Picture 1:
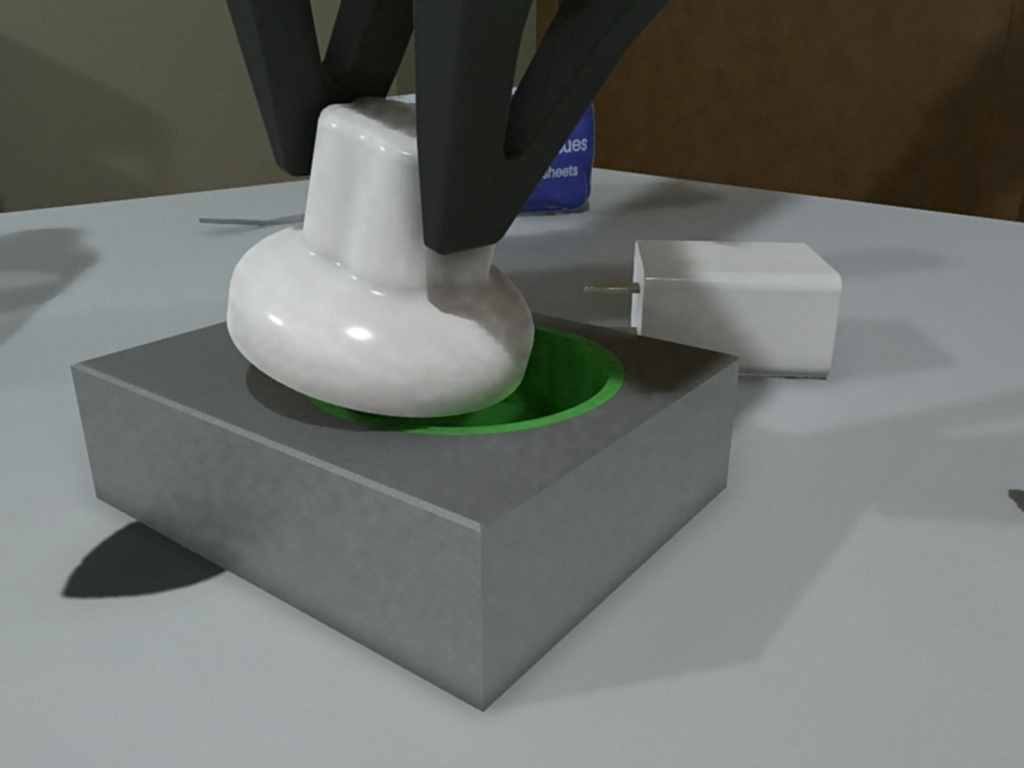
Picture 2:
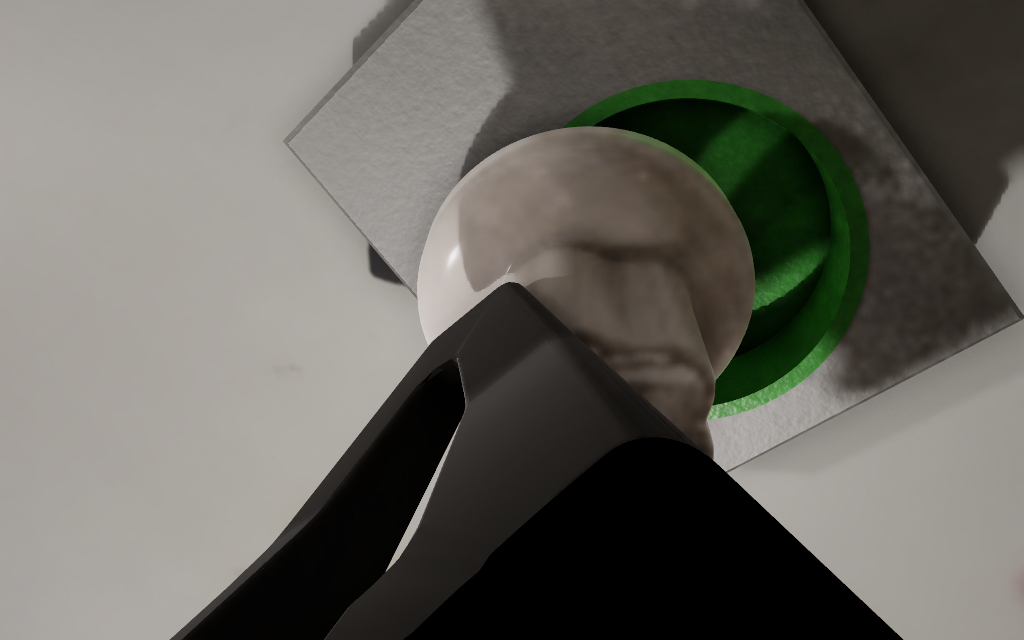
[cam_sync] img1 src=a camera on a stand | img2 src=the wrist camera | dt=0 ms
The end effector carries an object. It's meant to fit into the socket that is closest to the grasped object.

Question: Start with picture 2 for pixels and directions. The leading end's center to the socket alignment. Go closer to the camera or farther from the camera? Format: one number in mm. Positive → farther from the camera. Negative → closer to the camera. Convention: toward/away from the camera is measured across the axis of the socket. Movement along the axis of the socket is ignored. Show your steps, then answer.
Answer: Picture 2: leading end at [581, 282], socket at [675, 265]
Picture 1: leading end at [381, 336], socket at [463, 367]
Let g be the gap along the axis, d the offset away from picture 2's camera, and s the offset to the right in picture 2
s ≈ -13.5 mm
In picture 2 it looks 3.8 mm out along the axis: 0.29 g + 0.94 d + 0.19 s = 3.8
In picture 1 it looks 5.5 mm out along the axis: 0.94 g - 0.35 d - 0.02 s = 5.5
Solving: g = 7.3 mm, d = 4.5 mm
Answer: -4.5
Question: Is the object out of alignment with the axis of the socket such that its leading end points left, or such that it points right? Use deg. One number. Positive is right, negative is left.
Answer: -14
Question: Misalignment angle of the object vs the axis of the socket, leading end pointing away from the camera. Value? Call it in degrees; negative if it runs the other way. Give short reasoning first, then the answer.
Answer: Leading end at [581, 282]
10 mm back along its center line: [584, 316]
If it were straight, that would be at [571, 304]
The difference has a component of 9.1 px farther from the camera
At about 6.41 px/mm, that's 9.1 / 6.41 = 1.4 mm
Its rear end leans asin(1.4 / 10) = 8° that way, so its leading end points closer to the camera
Answer: -8
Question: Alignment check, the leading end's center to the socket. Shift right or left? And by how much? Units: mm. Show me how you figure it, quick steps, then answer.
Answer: Leading end at [581, 282], socket at [675, 265]
Gap along the axis ≈ 7.3 mm
Pushed straight in, it lands at [588, 269]
Its miss has a component of 82.8 px left
Scale that way ≈ 6.16 px/mm
Offset = 82.8 / 6.16 = 13.4 mm
Answer: right, 13.4 mm
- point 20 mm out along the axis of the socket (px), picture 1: [460, 256]
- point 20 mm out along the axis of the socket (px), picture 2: [671, 308]
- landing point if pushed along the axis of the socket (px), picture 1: [383, 376]
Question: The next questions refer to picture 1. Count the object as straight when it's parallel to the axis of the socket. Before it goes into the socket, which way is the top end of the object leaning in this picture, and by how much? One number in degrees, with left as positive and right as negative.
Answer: -13°
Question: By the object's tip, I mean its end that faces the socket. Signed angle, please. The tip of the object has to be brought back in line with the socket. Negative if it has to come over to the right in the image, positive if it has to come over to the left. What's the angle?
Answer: -13°
